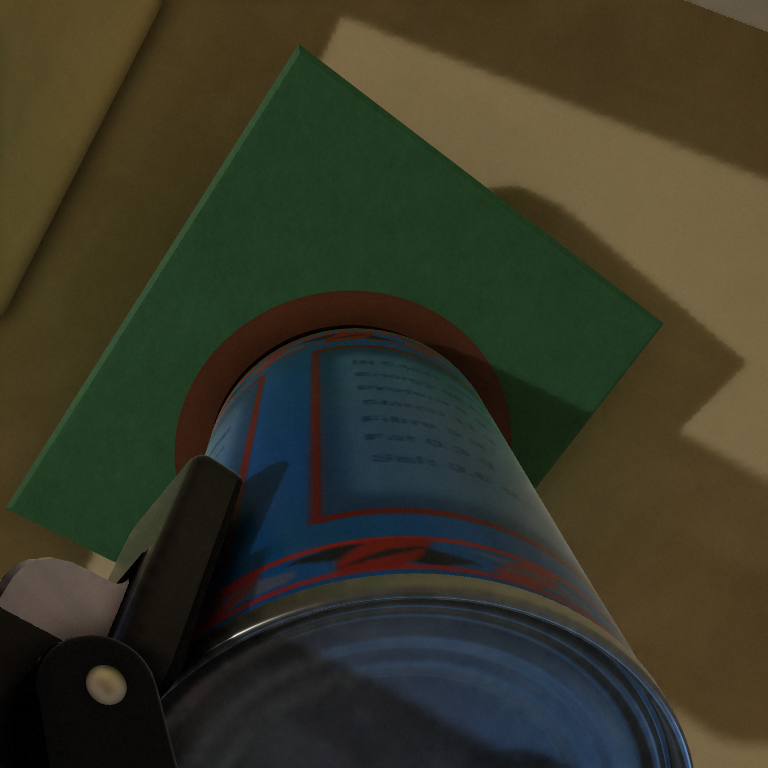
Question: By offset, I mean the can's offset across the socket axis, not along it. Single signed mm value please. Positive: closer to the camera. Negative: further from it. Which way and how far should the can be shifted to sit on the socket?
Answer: -2.9

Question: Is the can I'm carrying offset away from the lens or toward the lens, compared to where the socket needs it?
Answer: It's offset toward the lens.

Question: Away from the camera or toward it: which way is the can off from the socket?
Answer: toward

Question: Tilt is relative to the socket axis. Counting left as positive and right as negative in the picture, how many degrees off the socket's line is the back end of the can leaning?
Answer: 4°

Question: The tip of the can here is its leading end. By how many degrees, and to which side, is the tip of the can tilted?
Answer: 4° to the right

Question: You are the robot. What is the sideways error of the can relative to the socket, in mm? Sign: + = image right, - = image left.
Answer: +1.0 mm

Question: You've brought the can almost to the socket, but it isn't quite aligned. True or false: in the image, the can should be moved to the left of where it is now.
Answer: True

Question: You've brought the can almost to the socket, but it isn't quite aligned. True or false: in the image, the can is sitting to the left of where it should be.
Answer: False
